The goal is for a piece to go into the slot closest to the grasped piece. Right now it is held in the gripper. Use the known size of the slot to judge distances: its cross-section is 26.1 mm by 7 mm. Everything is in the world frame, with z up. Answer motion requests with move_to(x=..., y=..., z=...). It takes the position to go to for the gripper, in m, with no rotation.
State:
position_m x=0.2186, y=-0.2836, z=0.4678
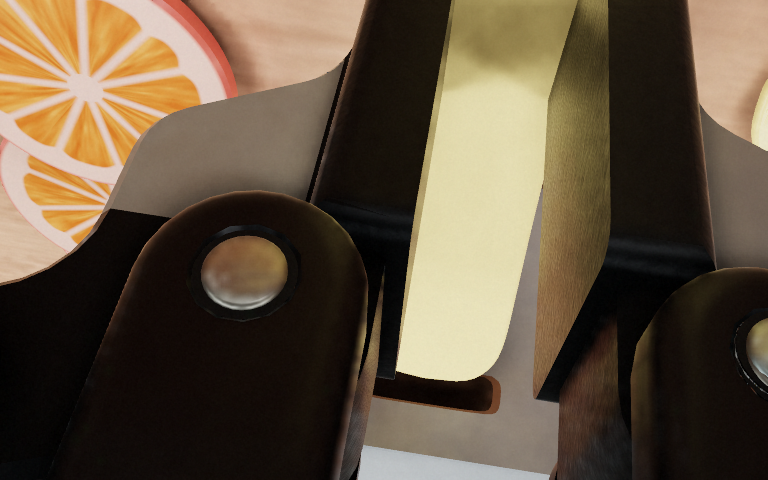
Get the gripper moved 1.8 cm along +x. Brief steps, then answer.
Now at x=0.2186, y=-0.2836, z=0.4678
Move by x=0.0180, y=0.0000, z=0.0000
x: 0.2186 + 0.0180 = 0.2366
y: -0.2836 + 0.0000 = -0.2836
z: 0.4678 + 0.0000 = 0.4678
Answer: move_to(x=0.2366, y=-0.2836, z=0.4678)
